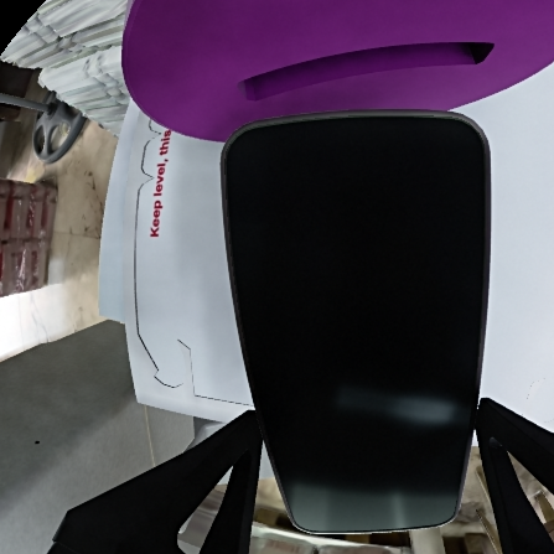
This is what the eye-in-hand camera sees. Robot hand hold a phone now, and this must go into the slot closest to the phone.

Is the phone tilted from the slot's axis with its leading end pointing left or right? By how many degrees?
11° right
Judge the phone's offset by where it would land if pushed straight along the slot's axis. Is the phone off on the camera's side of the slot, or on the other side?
the camera's side
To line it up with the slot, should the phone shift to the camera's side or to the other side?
the other side
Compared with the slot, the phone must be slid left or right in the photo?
Right
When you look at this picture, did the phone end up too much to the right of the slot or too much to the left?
left
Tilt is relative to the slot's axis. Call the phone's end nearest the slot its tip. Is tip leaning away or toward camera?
toward
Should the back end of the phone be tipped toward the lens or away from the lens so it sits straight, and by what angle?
Toward the lens, 4°
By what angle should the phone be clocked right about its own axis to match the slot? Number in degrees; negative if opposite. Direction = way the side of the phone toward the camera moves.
1
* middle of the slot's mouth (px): (369,61)
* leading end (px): (353,112)
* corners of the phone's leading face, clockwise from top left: (236,121), (470,110), (460,120), (248,129)
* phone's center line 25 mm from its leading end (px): (355,193)
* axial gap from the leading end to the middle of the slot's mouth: 0.0216 m
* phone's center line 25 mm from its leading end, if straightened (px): (371,190)
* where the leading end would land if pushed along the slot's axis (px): (339,56)
